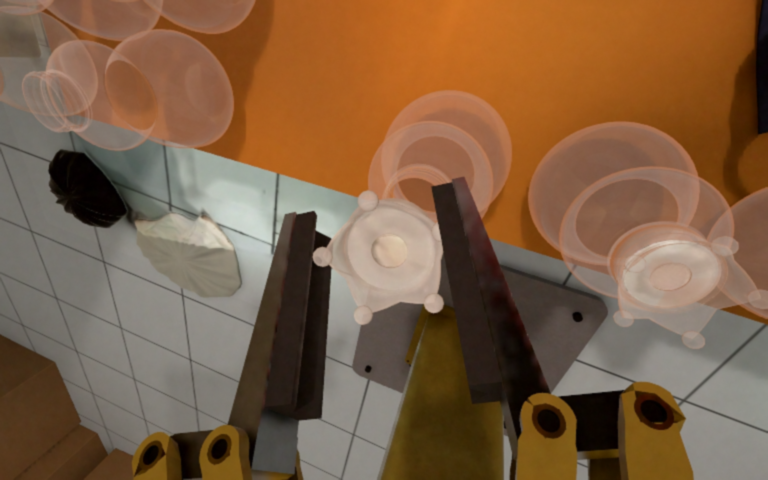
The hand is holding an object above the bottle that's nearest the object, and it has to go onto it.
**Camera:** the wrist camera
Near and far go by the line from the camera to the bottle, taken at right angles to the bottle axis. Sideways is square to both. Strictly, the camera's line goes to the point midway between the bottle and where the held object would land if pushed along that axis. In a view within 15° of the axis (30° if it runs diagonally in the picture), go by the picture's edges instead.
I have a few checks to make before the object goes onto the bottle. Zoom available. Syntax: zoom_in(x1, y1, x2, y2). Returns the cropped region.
zoom_in(340, 100, 550, 310)
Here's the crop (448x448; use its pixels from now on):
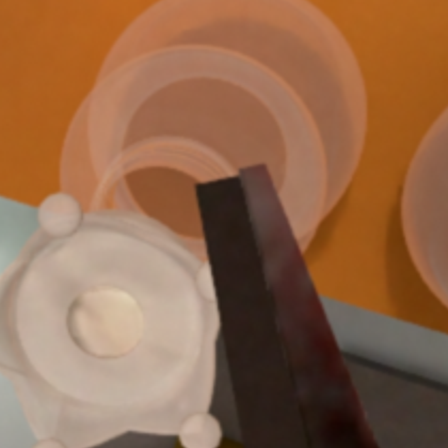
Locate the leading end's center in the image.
[113, 299]
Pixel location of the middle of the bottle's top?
[158, 232]
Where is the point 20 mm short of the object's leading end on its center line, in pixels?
[102, 331]
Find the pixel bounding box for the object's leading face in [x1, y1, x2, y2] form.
[24, 209, 205, 383]
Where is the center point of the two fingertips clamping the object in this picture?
[80, 241]
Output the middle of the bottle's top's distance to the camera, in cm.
17.5 cm
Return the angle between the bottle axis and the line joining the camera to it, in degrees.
25
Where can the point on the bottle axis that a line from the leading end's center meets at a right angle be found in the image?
[126, 285]
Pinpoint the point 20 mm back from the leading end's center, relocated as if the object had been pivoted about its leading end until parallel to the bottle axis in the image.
[84, 347]
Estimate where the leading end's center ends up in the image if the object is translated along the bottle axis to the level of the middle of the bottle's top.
[147, 245]
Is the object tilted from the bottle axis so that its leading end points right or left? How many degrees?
4° left
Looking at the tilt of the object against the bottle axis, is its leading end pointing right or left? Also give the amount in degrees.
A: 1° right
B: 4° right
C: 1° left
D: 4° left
D
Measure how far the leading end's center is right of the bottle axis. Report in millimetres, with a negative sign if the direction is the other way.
-0.7
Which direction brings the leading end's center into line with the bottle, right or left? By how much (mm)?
0.7 mm right
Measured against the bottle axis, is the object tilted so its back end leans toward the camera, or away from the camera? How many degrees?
14° toward
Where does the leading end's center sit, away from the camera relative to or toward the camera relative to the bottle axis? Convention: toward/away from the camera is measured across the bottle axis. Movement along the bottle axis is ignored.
Away
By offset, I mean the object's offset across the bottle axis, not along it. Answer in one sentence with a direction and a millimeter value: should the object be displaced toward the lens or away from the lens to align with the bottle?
It should be displaced 4.6 mm toward the lens.
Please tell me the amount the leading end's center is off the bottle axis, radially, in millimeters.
4.6
